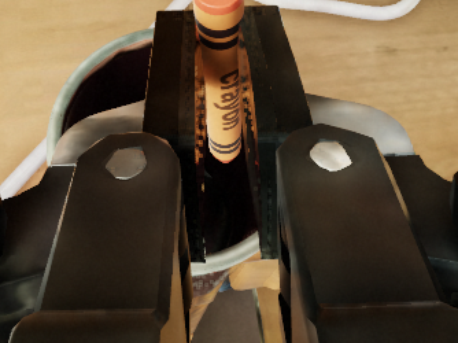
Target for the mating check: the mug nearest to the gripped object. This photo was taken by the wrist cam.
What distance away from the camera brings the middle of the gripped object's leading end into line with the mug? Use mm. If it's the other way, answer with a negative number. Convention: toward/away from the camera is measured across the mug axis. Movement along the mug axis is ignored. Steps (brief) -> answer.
Lower end at (225, 157), mug at (180, 133)
Gap along the axis ≈ 1.0 mm
Pushed straight in, it lands at (225, 159)
Its miss has a component of 11.2 px nearer to the camera
Scale that way ≈ 3.33 px/mm
Offset = 11.2 / 3.33 = 3.4 mm
Answer: 3.4
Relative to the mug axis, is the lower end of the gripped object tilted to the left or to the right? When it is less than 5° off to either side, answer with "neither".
right
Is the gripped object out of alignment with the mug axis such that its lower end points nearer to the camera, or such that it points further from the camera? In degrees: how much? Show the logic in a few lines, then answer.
If it were straight, the gripped object would be seen about 24° from end-on
It's seen about 17° from end-on
Its tail end leans 24 - 17 = 7° nearer to the camera, so its lower end points further from the camera
Answer: further, 7°
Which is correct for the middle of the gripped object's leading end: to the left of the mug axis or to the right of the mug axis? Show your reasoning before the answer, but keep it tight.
Lower end at (225, 157), mug at (180, 133)
Gap along the axis ≈ 1.0 mm
Pushed straight in, it lands at (225, 159)
Its miss has a component of 50.2 px to the right
Scale that way ≈ 3.61 px/mm
Offset = 50.2 / 3.61 = 13.9 mm
Answer: right
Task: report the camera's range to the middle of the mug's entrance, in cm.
18.2 cm
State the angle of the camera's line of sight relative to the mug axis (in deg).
25°
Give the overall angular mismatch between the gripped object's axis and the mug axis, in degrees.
11°
